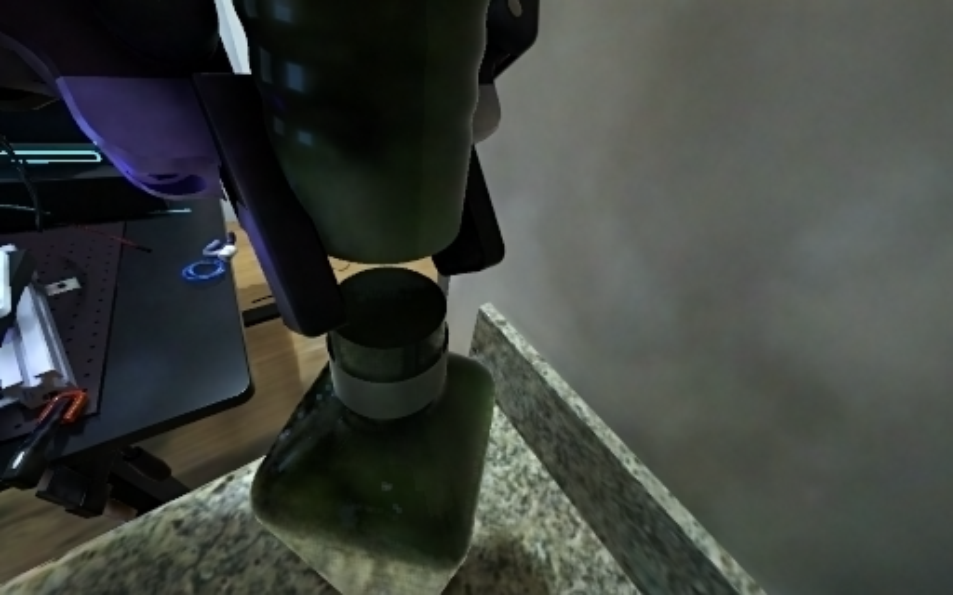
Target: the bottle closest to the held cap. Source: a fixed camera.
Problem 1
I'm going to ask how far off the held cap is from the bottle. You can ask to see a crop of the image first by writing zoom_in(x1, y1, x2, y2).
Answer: zoom_in(180, 0, 750, 570)
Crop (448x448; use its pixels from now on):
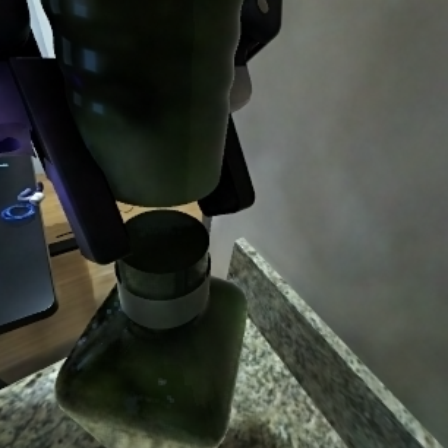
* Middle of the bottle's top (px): [164, 237]
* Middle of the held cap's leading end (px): [157, 168]
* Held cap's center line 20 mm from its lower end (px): [153, 75]
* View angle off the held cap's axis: 59 degrees
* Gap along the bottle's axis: 22.2 mm
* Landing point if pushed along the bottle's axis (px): [160, 234]
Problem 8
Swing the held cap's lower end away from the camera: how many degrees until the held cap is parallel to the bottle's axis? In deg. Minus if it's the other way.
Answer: -1
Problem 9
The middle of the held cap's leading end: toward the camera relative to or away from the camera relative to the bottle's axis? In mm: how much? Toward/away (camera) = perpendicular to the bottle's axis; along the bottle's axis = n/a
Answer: Away, 1.6 mm
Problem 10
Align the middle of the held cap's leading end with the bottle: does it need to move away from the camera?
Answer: No
